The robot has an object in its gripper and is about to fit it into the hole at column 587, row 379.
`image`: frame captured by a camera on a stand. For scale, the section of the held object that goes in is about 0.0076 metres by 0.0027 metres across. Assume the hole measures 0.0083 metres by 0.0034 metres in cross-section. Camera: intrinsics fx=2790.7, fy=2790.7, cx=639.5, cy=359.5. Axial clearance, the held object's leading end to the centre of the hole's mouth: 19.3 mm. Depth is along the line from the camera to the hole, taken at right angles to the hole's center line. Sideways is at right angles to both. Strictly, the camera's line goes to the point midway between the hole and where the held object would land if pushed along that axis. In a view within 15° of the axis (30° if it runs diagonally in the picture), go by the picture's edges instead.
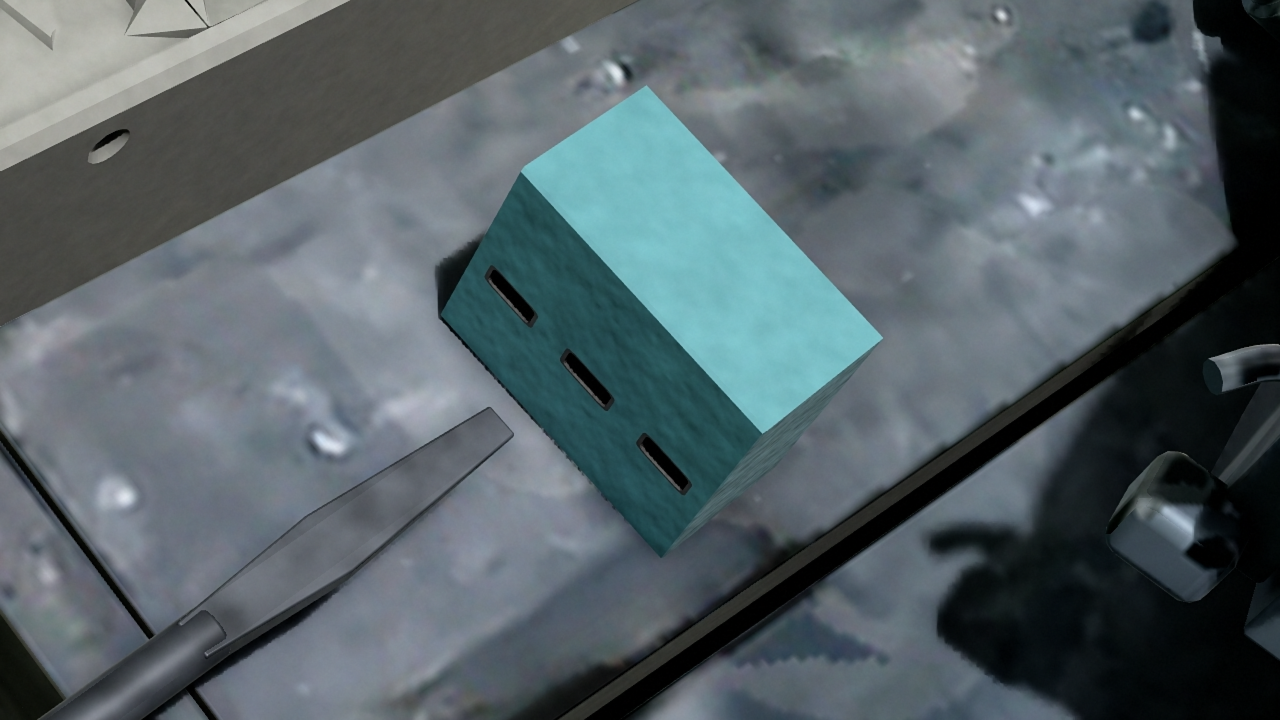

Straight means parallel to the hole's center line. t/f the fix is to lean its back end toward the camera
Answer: true

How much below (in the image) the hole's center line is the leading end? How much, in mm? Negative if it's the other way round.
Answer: -2.3

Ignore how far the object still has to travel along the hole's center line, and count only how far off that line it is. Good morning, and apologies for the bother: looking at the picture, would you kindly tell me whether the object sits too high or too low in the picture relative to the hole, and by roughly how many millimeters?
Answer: Too high, by 2.3 mm

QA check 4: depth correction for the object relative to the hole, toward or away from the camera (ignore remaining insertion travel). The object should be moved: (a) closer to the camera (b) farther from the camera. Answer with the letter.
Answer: b
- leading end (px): (502, 420)
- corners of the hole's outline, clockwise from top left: (570, 350), (611, 396), (603, 408), (562, 363)
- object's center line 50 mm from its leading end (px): (200, 639)
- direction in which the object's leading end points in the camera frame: [0.68, -0.50, 0.53]
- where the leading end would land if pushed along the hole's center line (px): (604, 345)
